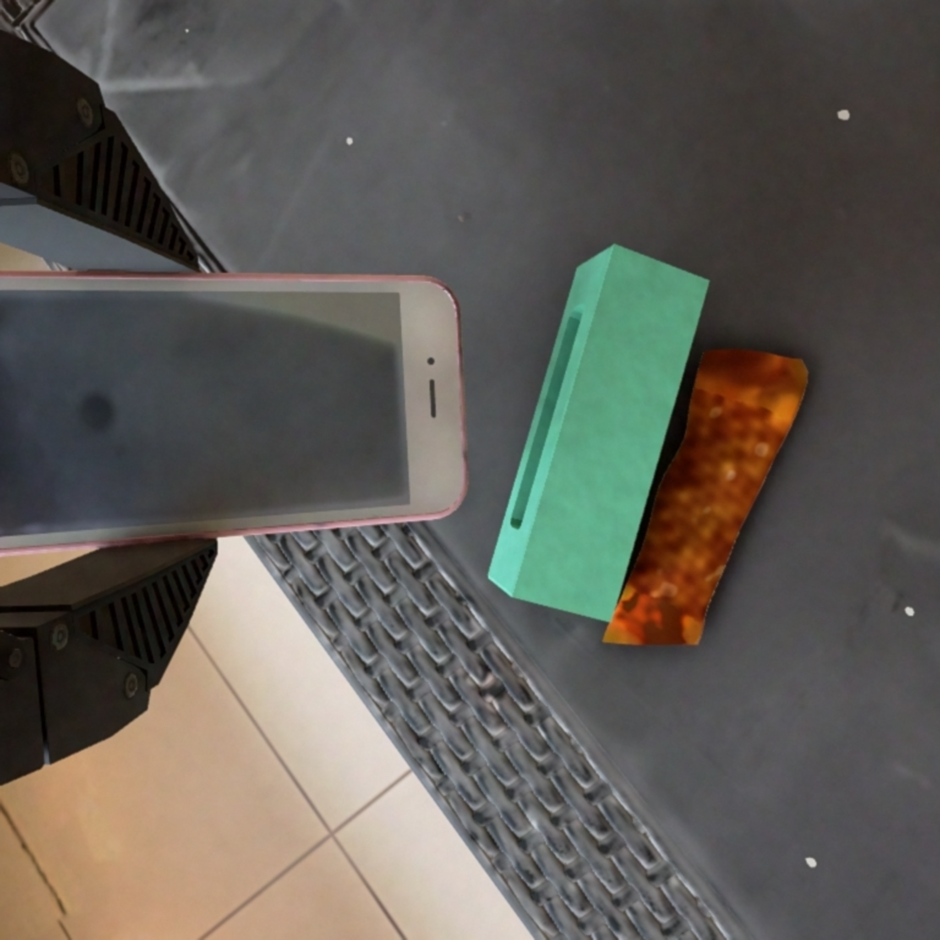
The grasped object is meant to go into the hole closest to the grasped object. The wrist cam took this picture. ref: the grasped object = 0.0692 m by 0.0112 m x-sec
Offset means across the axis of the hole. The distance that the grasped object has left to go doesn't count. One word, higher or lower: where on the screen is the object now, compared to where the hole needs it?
lower
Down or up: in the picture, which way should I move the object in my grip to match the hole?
up
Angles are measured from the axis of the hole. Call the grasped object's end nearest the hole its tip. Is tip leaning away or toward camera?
away
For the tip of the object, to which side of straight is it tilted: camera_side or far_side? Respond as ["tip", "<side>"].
["tip", "far_side"]
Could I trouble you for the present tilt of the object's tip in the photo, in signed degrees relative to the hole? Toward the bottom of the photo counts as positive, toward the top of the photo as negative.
-19°
